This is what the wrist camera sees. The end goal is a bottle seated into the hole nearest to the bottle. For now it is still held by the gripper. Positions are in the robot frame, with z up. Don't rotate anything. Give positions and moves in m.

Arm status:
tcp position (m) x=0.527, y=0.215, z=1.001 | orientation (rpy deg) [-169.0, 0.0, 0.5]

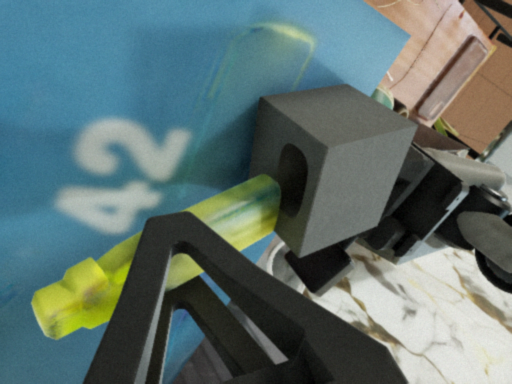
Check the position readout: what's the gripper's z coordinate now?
1.001

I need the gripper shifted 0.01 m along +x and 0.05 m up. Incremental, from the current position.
x=0.010, y=0.000, z=0.050
